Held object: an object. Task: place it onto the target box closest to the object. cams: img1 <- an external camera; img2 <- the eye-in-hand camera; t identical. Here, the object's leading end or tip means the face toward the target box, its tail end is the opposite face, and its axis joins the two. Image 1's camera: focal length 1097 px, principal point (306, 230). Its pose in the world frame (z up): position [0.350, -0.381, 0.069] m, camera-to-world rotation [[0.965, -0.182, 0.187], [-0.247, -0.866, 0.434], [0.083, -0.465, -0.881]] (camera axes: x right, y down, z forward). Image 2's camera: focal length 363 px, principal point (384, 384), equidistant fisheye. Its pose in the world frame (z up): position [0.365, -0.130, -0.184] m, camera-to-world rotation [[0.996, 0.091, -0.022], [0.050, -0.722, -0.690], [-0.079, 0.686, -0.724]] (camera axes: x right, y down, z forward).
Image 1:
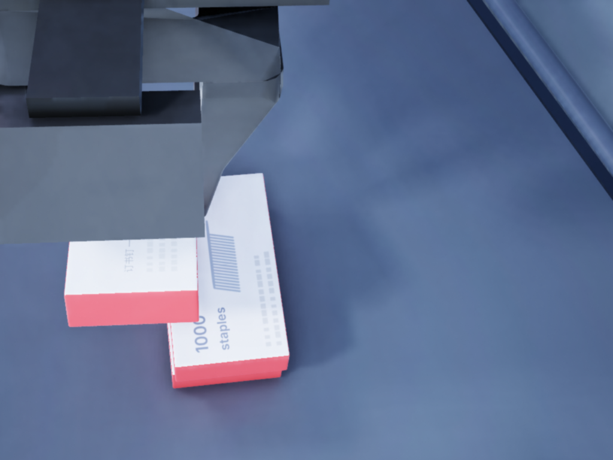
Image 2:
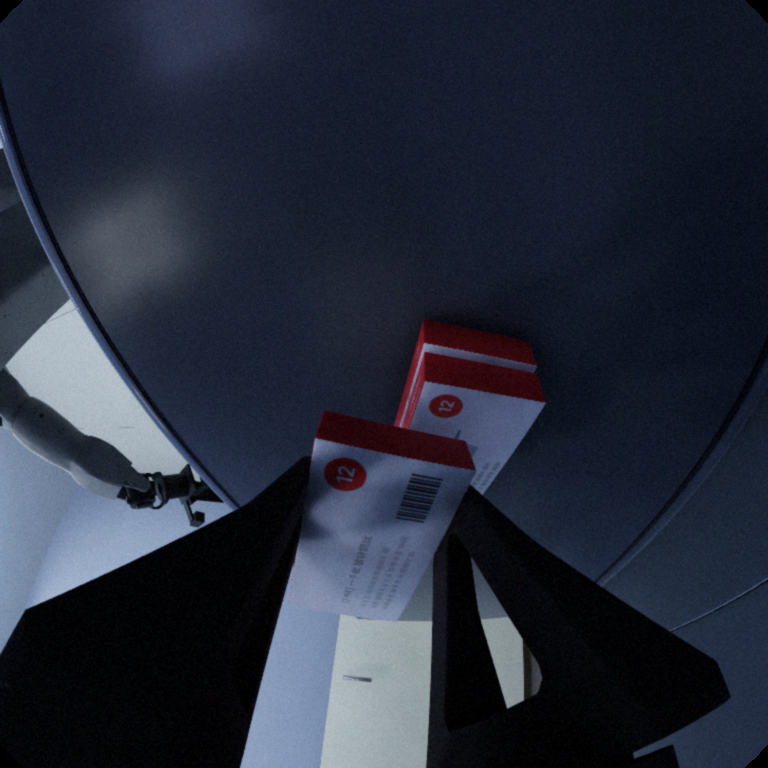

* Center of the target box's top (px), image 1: (221, 265)
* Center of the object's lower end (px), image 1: (136, 244)
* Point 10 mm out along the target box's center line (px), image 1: (221, 251)
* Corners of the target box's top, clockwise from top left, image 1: (155, 179), (264, 170), (291, 356), (173, 369)
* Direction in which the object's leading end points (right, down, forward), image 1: [-0.04, 0.75, 0.66]
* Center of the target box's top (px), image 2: (452, 463)
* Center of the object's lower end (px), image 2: (366, 522)
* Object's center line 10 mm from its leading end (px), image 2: (365, 547)
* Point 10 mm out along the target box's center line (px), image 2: (454, 489)
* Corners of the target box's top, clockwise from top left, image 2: (423, 380), (548, 403), (469, 512), (382, 502)
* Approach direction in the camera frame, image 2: [0.08, -0.69, 0.72]
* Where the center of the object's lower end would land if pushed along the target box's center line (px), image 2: (374, 455)
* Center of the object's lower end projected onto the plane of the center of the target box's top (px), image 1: (140, 278)
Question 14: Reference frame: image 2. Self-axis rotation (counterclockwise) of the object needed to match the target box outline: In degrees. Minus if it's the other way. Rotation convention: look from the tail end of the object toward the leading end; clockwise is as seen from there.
4
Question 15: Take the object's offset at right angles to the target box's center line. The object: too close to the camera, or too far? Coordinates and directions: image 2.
Too close
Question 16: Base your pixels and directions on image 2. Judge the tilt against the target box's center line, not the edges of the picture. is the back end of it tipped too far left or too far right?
right
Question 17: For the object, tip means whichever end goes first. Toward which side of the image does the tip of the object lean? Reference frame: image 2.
Left
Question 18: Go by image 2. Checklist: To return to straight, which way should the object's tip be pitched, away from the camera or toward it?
The tip should be pitched 20° toward the camera.
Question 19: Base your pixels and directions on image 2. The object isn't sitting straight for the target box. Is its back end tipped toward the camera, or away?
Toward
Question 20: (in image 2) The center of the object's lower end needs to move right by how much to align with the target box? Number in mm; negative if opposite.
26.0
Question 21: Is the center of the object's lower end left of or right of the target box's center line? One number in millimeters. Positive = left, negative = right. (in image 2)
26.0
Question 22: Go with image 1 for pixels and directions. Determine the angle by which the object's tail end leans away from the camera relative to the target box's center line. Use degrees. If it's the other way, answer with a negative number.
21
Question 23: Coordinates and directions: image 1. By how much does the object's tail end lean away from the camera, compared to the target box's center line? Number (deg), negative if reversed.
21
